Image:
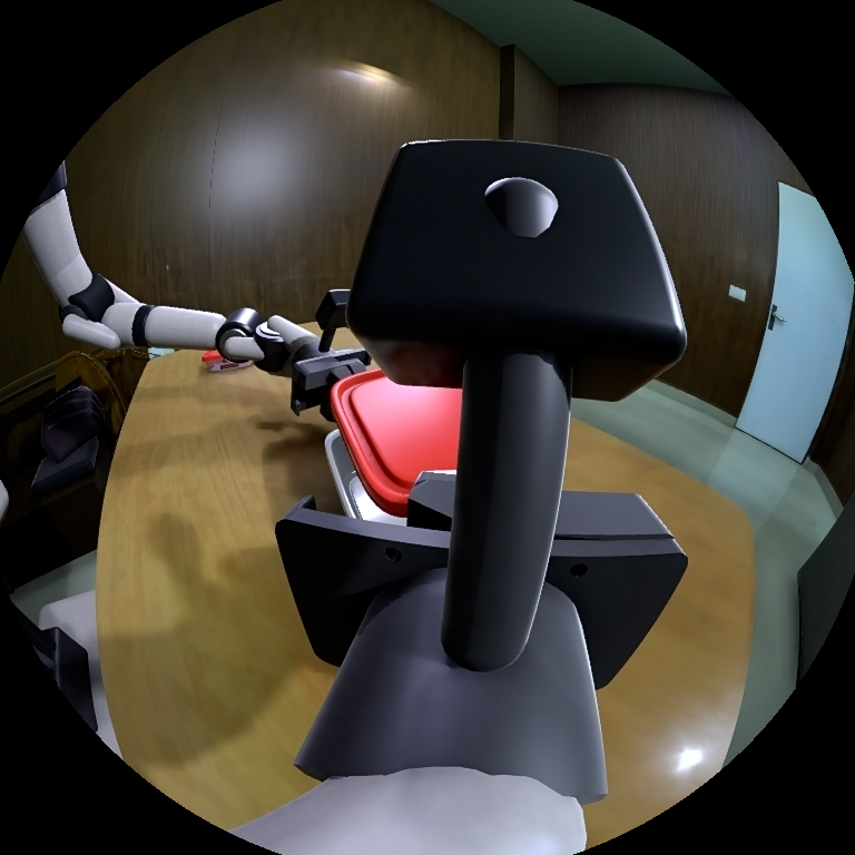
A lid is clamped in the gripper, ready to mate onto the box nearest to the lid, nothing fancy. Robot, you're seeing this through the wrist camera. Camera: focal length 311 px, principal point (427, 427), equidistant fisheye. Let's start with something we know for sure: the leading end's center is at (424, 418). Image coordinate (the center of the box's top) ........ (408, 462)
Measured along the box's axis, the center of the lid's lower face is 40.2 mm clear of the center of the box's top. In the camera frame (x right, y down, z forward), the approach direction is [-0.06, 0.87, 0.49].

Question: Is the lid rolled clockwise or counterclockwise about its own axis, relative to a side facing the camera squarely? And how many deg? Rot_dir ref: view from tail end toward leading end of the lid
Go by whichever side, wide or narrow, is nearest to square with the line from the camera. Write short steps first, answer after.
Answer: Across its leading end, its midline runs from (343, 442) to (492, 398)
Square to the camera, that would run from (342, 419) to (507, 417)
So it's rolled about 25° counterclockwise
=> 25 degrees counterclockwise

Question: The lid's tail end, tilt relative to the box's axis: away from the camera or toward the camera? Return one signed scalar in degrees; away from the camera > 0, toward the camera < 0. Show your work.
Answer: If it were straight, the lid would be seen about 62° from end-on
It's seen about 54° from end-on
Its tail end leans 62 - 54 = 8° toward the camera, so its leading end points away from the camera
=> -8

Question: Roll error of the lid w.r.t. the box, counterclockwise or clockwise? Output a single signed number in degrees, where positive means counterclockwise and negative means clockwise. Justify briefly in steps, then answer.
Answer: Across its leading end, its midline runs from (343, 442) to (492, 398)
Matched to the box, that would run from (343, 441) to (493, 398)
So it's rolled about 1° counterclockwise
=> 1

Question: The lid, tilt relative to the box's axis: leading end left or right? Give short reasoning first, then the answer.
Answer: Leading end at (424, 418)
10 mm back along its center line: (424, 406)
If it were straight, that would be at (425, 405)
The difference has a component of 1.0 px left
At about 1.43 px/mm, that's 1.0 / 1.43 = 0.7 mm
Its tail end leans asin(0.7 / 10) = 4° that way, so its leading end points right
=> right

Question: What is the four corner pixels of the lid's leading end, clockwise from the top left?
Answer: (323, 389), (445, 359), (560, 457), (383, 533)

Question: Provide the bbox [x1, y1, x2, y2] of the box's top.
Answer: [319, 411, 526, 557]

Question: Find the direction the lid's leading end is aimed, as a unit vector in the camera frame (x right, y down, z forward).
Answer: [0.01, 0.79, 0.61]

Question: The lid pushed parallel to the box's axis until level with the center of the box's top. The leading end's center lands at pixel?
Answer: (421, 463)
